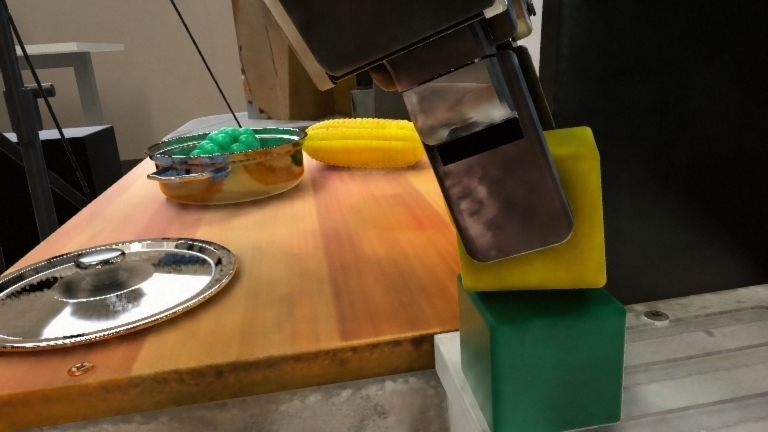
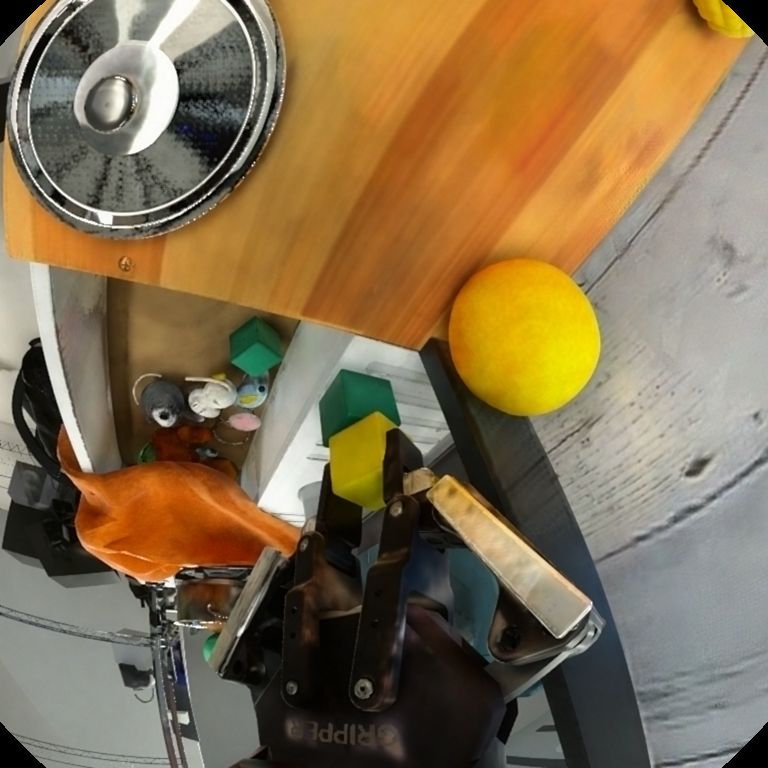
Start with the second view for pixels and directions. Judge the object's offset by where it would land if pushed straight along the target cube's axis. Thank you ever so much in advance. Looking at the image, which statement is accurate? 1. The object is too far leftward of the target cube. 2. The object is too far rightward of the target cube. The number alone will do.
2
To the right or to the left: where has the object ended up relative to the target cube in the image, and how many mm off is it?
To the right, 4 mm
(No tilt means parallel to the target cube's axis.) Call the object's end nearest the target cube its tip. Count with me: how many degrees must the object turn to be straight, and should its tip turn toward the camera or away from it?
4.9 degrees, toward the camera.
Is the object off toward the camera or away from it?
toward
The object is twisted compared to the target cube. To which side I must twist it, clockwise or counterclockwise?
Counterclockwise
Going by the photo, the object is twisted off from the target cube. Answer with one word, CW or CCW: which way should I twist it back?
CCW
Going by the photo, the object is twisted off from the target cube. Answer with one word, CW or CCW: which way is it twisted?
CW
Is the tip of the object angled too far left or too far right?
Too far right
